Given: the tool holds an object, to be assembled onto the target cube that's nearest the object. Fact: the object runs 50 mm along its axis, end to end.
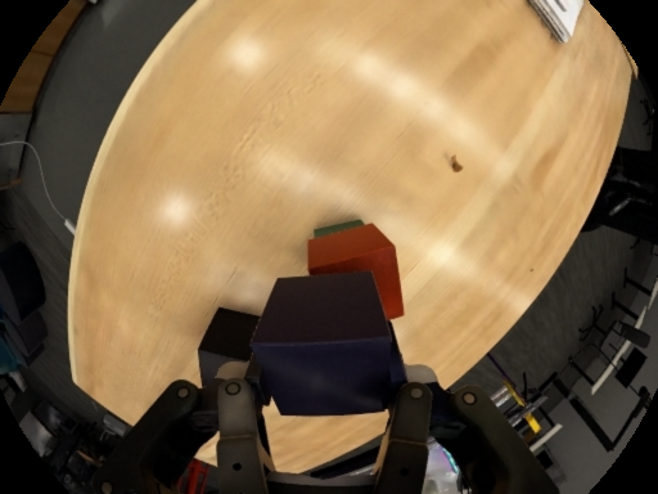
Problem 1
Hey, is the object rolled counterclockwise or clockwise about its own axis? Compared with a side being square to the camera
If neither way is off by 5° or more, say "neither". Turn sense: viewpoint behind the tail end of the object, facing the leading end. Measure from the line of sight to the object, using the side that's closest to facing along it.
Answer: Counterclockwise
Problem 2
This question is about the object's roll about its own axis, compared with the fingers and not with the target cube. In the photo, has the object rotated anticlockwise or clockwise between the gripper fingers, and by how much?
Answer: It has rotated 6° anticlockwise between the fingers.
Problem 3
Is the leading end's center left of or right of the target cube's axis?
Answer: Left
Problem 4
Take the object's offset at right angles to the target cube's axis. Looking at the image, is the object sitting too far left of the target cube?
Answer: Yes
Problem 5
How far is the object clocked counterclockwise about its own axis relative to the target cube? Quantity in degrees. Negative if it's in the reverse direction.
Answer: -8
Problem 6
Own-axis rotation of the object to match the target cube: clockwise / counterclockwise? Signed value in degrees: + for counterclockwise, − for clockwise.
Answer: 8
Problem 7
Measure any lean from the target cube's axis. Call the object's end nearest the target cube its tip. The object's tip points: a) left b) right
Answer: b
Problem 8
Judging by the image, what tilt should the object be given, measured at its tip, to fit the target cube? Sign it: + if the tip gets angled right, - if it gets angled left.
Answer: -6°
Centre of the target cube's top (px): (360, 295)
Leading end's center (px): (328, 313)
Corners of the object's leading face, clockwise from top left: (276, 277), (372, 269), (373, 342), (293, 347)
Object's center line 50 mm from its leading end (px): (325, 386)
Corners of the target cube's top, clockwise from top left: (306, 268), (395, 244), (405, 316), (329, 337)
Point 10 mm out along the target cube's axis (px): (364, 304)
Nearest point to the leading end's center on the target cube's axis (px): (363, 303)
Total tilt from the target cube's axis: 6°
